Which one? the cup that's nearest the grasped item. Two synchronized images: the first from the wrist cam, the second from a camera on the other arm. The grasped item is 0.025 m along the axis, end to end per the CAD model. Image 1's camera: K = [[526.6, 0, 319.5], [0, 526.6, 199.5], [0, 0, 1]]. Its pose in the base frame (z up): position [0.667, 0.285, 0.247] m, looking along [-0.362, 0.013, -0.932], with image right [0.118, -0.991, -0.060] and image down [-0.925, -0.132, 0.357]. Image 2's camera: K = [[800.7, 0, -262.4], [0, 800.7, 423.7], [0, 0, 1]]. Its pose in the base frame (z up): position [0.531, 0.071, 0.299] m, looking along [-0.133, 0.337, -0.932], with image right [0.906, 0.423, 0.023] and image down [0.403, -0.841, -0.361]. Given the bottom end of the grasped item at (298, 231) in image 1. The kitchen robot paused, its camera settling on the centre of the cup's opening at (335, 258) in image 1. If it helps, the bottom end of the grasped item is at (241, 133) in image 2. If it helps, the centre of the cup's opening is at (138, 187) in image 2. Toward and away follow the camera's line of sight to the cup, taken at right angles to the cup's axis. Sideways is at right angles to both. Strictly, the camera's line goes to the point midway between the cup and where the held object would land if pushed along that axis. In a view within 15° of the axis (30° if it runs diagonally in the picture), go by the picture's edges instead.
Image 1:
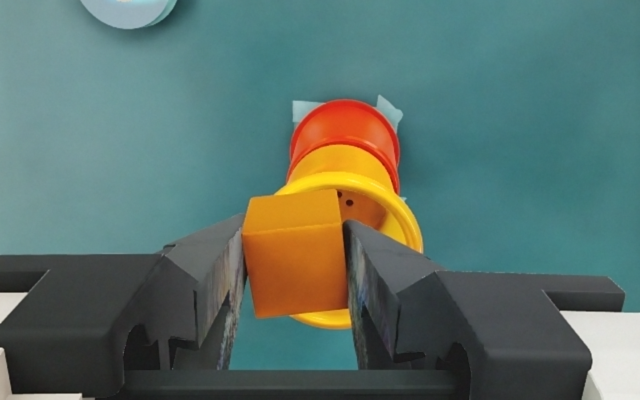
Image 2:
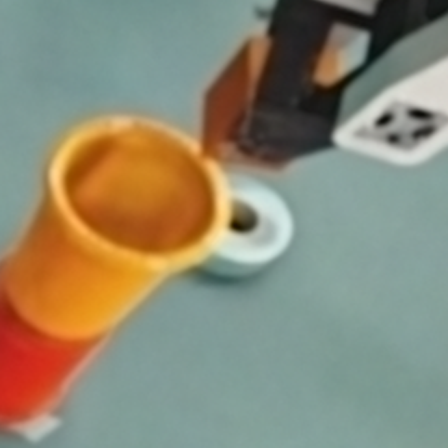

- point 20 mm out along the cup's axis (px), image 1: (333, 288)
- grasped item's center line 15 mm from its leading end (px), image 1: (297, 255)
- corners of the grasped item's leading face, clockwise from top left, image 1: (250, 197), (336, 187), (344, 264), (263, 272)
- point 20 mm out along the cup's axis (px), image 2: (170, 145)
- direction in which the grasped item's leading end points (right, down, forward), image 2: [0.01, 0.29, 0.96]
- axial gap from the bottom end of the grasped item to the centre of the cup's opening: 21 mm
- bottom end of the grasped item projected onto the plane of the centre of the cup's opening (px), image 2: (201, 178)
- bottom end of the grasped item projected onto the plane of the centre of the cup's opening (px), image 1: (304, 204)
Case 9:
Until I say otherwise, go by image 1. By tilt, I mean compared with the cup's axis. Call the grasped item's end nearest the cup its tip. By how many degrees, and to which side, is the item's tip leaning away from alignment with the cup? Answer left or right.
4.8 degrees, left
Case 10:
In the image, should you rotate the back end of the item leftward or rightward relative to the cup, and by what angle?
Leftward, 4.8°
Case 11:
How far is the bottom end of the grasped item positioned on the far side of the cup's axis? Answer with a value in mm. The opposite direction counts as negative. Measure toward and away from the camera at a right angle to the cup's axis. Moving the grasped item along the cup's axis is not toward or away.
-18
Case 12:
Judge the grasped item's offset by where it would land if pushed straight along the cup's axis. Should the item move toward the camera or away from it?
away
